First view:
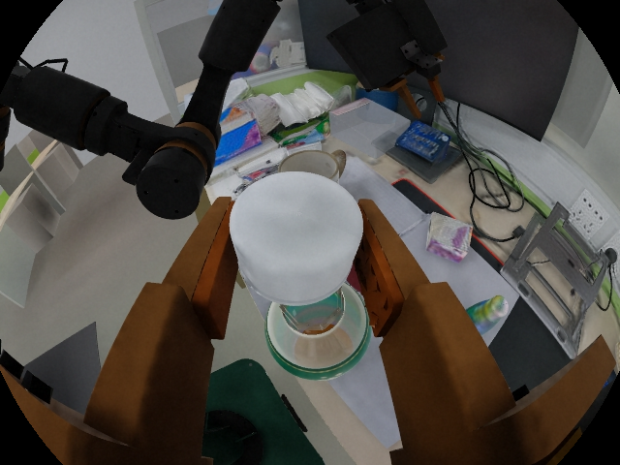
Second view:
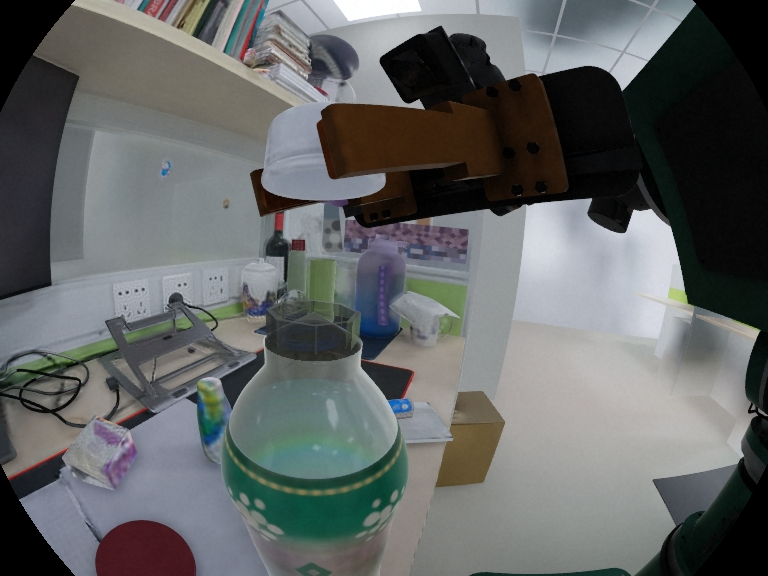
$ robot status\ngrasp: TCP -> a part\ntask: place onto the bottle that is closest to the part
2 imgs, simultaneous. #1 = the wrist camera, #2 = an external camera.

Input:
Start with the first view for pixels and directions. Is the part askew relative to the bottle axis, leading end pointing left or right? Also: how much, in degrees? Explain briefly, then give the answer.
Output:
Leading end at x=295, y=251
10 mm back along its center line: x=296, y=229
If it were straight, that would be at x=289, y=228
The difference has a component of 6.4 px right
At about 4.34 px/mm, that's 6.4 / 4.34 = 1.5 mm
Its rear end leans asin(1.5 / 10) = 9° that way, so its leading end points left
Answer: left, 9 degrees
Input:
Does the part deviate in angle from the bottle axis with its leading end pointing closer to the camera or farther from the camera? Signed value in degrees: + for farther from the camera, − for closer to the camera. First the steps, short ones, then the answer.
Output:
If it were straight, the part would be seen about 33° from end-on
It's seen about 32° from end-on
Its rear end leans 33 - 32 = 1° closer to the camera, so its leading end points farther from the camera
Answer: 1
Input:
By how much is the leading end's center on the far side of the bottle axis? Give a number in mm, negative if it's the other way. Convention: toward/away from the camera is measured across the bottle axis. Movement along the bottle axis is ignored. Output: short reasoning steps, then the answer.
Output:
The first view: leading end at x=295, y=251, bottle at x=310, y=296
The second view: leading end at x=323, y=186, bottle at x=314, y=310
Let g be the gap along the axis, d the offset away from the first view's camera, and s the offset to the right in the first view
s ≈ -1.5 mm
In the first view it looks 12.4 mm out along the axis: 0.37 g + 0.93 d + 0.02 s = 12.4
In the second view it looks 30.0 mm out along the axis: 0.96 g - 0.17 d + 0.2 s = 30.0
Solving: g = 31.7 mm, d = 0.8 mm
Answer: 0.8
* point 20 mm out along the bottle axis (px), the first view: x=305, y=273
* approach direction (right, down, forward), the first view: [0.08, 0.60, 0.80]
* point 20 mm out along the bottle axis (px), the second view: x=318, y=233
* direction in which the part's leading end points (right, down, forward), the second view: [0.01, 1.00, 0.06]
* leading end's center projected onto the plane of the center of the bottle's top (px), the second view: x=315, y=312
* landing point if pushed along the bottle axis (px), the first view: x=306, y=295
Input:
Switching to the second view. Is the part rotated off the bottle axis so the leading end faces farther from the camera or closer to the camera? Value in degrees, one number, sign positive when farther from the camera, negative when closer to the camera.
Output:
-8
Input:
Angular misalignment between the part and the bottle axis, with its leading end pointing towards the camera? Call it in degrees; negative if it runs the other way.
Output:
8
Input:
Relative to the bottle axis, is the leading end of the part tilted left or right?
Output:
right
